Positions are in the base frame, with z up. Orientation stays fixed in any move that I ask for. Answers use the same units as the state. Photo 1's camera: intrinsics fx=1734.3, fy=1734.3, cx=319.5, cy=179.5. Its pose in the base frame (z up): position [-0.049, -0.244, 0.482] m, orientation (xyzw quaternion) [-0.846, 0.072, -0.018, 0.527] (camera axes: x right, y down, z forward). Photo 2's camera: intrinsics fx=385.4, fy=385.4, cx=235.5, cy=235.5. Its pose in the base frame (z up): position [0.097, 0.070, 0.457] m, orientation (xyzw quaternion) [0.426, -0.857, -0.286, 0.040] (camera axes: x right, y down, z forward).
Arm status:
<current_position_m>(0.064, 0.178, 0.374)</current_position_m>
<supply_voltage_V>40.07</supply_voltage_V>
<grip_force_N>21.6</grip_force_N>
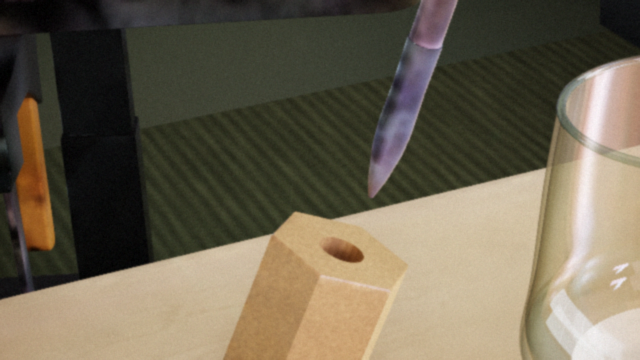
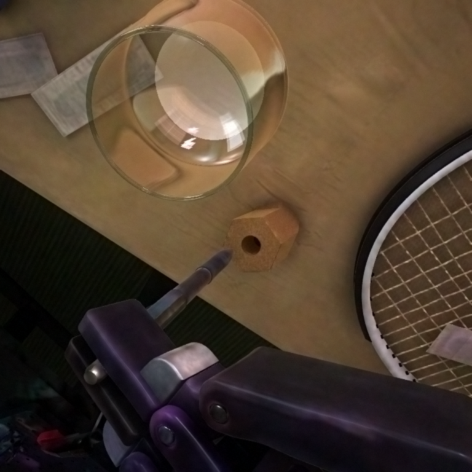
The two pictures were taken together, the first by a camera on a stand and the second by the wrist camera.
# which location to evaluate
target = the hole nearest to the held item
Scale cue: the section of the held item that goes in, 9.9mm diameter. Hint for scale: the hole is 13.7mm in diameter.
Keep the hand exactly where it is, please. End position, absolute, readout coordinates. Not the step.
(0.064, 0.178, 0.374)
